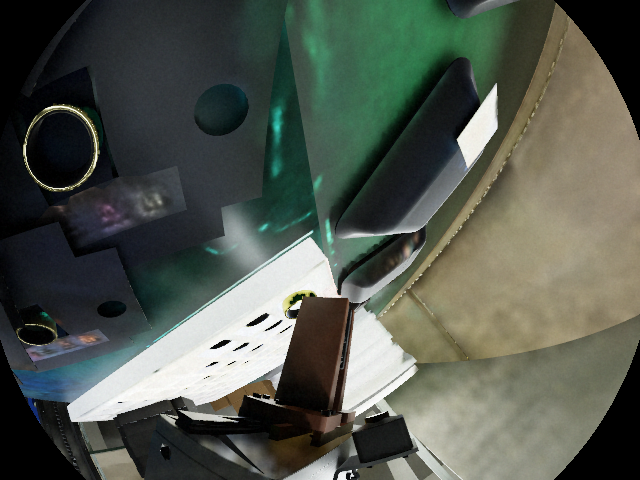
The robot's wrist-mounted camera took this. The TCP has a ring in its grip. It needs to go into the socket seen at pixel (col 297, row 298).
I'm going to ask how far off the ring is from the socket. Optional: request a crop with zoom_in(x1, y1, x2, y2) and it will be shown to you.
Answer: zoom_in(240, 220, 340, 320)
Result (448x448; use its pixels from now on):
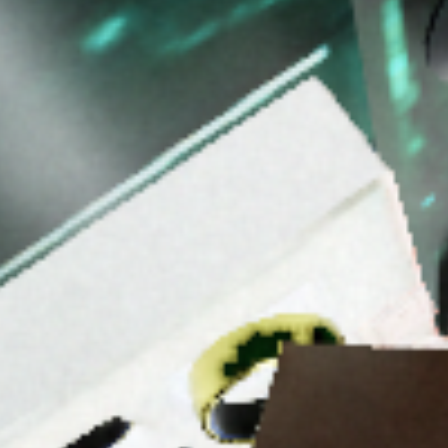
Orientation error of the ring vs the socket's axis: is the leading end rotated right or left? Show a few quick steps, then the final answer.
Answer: Leading end at (264, 361)
10 mm back along its center line: (289, 419)
If it were straight, that would be at (303, 418)
The difference has a component of 12.0 px left
At about 7.3 px/mm, that's 12.0 / 7.3 = 1.6 mm
Its tail end leans asin(1.6 / 10) = 9° that way, so its leading end points right
=> right
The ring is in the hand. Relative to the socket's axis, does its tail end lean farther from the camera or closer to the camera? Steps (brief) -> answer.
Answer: If it were straight, the ring would be seen about 73° from end-on
It's seen about 60° from end-on
Its tail end leans 73 - 60 = 13° closer to the camera, so its leading end points farther from the camera
=> closer
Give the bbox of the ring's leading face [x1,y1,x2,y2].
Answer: [184, 308, 341, 408]
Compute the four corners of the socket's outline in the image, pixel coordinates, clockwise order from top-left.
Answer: (160, 383), (316, 277), (344, 321), (211, 413)
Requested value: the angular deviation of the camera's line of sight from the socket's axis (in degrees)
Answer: 73°
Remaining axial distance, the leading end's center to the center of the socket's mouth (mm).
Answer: 5.9 mm
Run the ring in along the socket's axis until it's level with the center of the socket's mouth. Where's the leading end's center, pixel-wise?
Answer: (242, 328)
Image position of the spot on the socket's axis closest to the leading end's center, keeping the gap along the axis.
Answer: (279, 381)
